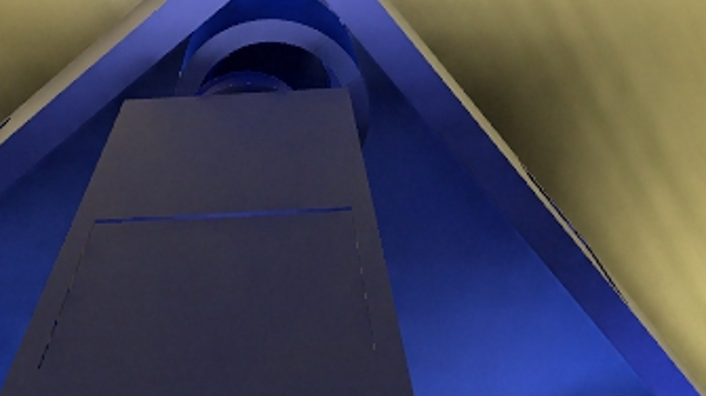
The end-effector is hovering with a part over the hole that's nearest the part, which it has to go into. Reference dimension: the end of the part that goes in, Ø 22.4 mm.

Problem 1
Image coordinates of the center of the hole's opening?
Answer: [270, 116]
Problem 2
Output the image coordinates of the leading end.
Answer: [247, 129]
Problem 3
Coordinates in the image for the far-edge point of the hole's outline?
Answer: [268, 187]
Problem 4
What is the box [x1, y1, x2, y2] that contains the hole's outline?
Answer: [194, 42, 347, 187]
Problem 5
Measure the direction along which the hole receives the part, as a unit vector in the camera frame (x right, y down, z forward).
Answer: [0.03, -0.35, 0.94]
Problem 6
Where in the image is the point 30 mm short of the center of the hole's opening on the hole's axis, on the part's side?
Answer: [271, 189]
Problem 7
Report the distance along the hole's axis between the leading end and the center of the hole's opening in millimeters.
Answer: 1 mm
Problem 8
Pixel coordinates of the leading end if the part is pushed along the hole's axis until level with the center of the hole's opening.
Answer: [247, 128]
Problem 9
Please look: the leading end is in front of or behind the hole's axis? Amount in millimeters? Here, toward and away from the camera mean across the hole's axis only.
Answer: behind, 2 mm
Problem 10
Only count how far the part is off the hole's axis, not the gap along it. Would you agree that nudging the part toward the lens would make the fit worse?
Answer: No
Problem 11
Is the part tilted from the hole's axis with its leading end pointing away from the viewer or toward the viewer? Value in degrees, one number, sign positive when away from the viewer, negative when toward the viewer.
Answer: -1
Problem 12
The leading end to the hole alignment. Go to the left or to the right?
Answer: right
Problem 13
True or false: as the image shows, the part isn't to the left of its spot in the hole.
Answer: False
